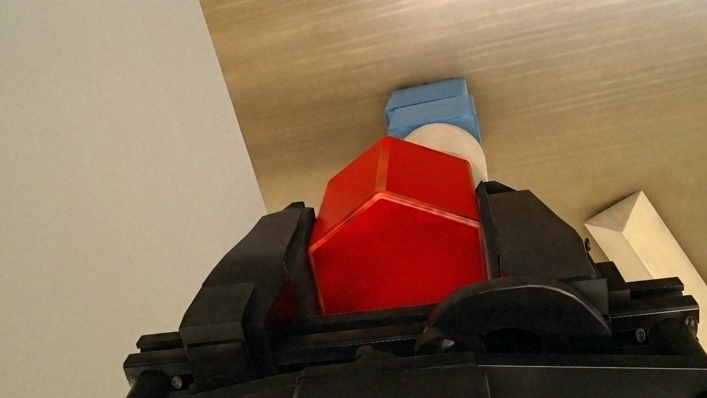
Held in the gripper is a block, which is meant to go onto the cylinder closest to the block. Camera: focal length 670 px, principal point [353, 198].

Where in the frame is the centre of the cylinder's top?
[437, 200]
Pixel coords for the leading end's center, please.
[402, 208]
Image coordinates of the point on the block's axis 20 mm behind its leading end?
[400, 241]
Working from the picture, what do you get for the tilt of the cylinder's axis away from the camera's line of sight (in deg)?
22.4
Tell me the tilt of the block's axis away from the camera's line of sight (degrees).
23.4
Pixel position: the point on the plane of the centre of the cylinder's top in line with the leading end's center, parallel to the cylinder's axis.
[405, 192]
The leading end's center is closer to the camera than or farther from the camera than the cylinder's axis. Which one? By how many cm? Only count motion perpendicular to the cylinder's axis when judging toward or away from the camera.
0.11 cm closer
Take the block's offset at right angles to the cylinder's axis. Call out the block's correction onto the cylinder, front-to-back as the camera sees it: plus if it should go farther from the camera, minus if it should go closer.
+1.1 mm
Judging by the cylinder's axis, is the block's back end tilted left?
No
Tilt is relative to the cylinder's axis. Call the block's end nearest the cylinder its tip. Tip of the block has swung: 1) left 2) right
1
